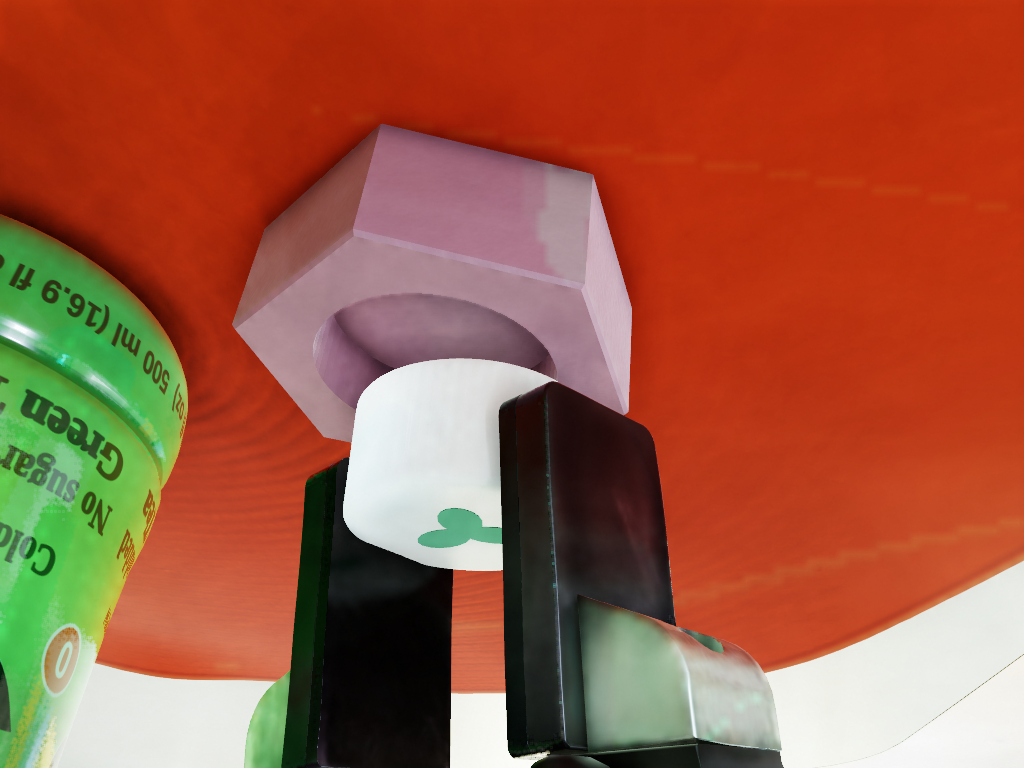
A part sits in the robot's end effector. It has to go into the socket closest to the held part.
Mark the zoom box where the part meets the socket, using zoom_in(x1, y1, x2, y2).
zoom_in(270, 250, 770, 750)
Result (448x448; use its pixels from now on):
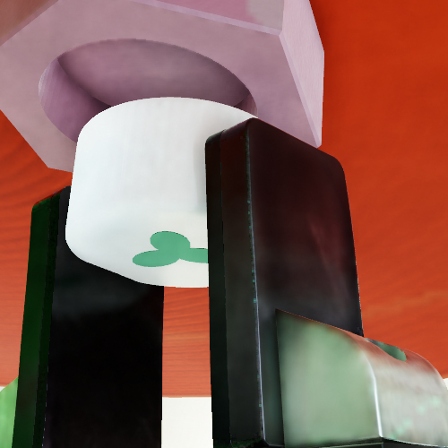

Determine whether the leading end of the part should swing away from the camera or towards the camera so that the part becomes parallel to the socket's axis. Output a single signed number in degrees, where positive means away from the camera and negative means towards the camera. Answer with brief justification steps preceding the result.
Leading end at (182, 148)
10 mm back along its center line: (177, 211)
If it were straight, that would be at (174, 208)
The difference has a component of 2.3 px away from the camera
At about 3.39 px/mm, that's 2.3 / 3.39 = 0.7 mm
Its tail end leans asin(0.7 / 10) = 4° that way, so its leading end points towards the camera
Answer: 4

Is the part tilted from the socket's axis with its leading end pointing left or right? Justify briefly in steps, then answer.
Leading end at (182, 148)
10 mm back along its center line: (177, 211)
If it were straight, that would be at (174, 208)
The difference has a component of 4.4 px right
At about 7.13 px/mm, that's 4.4 / 7.13 = 0.6 mm
Its tail end leans asin(0.6 / 10) = 3° that way, so its leading end points left
Answer: Left

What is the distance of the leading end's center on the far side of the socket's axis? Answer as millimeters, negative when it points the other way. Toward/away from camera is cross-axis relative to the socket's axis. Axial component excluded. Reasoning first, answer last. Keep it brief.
Leading end at (182, 148), socket at (148, 110)
Gap along the axis ≈ 3.8 mm
Pushed straight in, it lands at (185, 127)
Its miss has a component of 10.8 px away from the camera
Scale that way ≈ 3.8 px/mm
Offset = 10.8 / 3.8 = 2.8 mm
Answer: 2.8

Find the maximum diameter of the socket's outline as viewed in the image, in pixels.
222 px

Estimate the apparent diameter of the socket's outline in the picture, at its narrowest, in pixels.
125 px

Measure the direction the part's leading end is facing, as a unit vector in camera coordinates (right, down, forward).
[0.05, -0.86, 0.50]

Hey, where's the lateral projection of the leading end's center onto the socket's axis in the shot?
(144, 131)
